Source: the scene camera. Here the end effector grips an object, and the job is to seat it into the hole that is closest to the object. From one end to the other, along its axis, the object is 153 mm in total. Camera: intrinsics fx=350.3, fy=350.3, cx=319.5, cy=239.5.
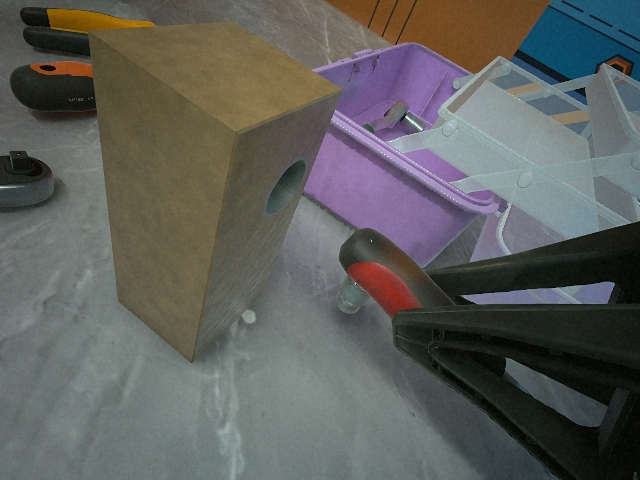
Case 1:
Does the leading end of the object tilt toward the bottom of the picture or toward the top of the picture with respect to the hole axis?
Up
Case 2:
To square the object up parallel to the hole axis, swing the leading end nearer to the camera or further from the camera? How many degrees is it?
Further, 7°
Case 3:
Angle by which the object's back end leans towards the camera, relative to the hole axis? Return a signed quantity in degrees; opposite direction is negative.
-7
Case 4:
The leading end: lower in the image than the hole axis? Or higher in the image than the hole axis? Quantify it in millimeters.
Lower, 1.9 mm
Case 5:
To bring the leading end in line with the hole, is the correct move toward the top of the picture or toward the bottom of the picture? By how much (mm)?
Up, 1.9 mm
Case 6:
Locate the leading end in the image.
[348, 237]
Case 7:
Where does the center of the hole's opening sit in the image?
[286, 187]
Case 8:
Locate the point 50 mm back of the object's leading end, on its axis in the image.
[450, 337]
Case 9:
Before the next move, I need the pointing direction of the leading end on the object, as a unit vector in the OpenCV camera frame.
[-0.71, -0.70, 0.04]
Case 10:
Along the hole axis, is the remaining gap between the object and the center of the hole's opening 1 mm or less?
No
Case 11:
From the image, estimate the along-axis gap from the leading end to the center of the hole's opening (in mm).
28.9 mm
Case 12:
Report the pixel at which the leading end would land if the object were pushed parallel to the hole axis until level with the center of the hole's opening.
[285, 192]
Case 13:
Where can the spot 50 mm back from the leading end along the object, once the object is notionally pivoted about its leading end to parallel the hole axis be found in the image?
[471, 323]
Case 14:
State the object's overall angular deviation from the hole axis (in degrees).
12°
